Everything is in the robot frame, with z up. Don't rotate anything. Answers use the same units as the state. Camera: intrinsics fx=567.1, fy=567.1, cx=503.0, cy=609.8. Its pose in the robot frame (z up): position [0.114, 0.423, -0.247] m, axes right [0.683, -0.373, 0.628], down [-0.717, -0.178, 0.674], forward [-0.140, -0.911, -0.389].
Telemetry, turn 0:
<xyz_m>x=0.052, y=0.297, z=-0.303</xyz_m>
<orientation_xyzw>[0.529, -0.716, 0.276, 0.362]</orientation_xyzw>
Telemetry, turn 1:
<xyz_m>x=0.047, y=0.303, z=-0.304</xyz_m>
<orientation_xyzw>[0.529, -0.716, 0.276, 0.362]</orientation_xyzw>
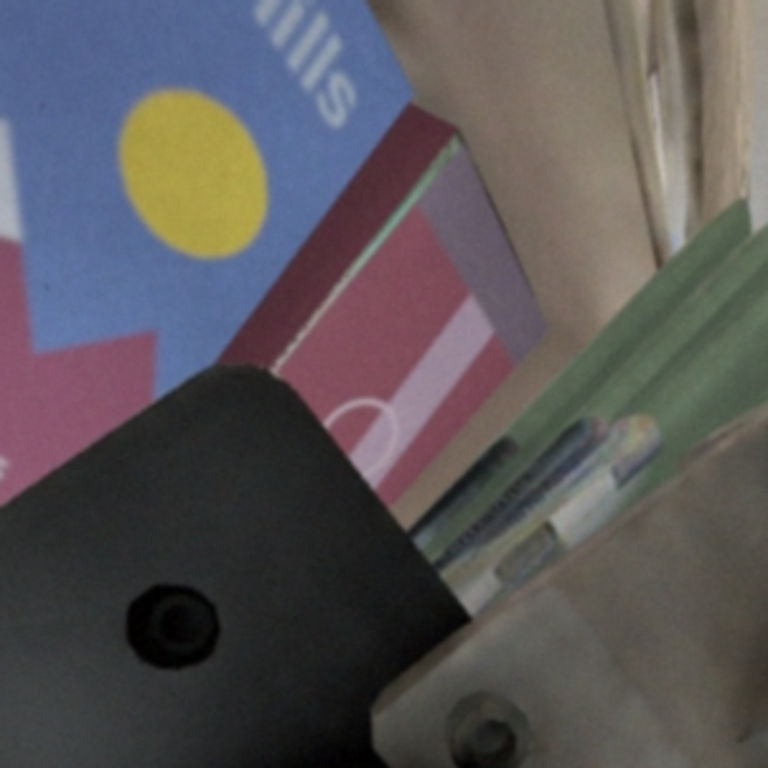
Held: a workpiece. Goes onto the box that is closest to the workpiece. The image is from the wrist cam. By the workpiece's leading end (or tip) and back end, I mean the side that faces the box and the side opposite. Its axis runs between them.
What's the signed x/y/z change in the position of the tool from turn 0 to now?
x=-0.005, y=0.006, z=-0.001

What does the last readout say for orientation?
[0.529, -0.716, 0.276, 0.362]

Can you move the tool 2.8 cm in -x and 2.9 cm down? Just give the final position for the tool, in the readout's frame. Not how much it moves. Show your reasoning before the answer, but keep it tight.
Now at x=0.047, y=0.303, z=-0.304
Move by x=-0.028, y=0.000, z=-0.029
x: 0.047 - 0.028 = 0.019
y: 0.303 + 0.000 = 0.303
z: -0.304 - 0.029 = -0.333
=> x=0.019, y=0.303, z=-0.333
